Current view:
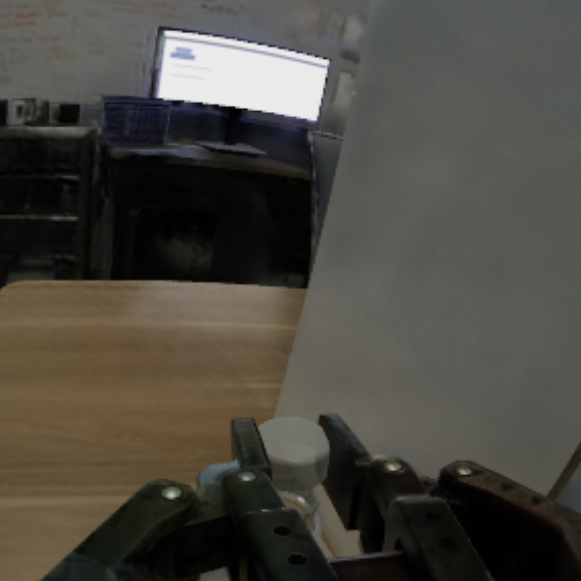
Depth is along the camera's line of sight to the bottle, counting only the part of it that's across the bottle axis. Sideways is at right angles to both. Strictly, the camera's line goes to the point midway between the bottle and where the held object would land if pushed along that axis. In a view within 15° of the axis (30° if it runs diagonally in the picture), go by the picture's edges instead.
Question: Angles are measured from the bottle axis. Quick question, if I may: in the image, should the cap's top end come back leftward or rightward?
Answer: It should come back 10° rightward.

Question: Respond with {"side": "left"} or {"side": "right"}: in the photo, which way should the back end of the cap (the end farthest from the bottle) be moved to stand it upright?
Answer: {"side": "right"}

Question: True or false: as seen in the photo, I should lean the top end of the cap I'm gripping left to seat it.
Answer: False

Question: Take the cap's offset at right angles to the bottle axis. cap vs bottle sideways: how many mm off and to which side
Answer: 4 mm, left

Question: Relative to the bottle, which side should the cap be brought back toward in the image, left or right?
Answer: Right
